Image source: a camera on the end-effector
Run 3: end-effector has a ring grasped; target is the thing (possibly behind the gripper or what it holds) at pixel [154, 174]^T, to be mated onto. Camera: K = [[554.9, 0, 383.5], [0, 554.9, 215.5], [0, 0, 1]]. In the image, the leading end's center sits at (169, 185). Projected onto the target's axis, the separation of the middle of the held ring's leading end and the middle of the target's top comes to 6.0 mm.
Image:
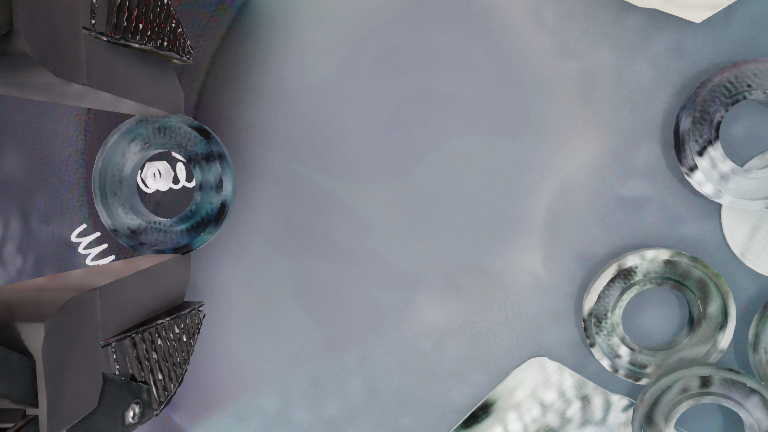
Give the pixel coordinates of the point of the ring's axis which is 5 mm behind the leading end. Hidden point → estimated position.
(161, 184)
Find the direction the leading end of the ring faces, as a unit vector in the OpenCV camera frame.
[0.10, -0.05, 0.99]
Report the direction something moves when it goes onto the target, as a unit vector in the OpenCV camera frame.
[0.12, -0.08, 0.99]
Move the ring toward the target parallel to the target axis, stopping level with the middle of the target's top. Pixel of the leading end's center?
(177, 184)
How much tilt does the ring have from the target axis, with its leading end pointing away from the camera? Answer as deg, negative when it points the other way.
1
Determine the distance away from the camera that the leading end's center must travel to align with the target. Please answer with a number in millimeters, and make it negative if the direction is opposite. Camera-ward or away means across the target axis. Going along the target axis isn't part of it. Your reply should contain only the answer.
8.4
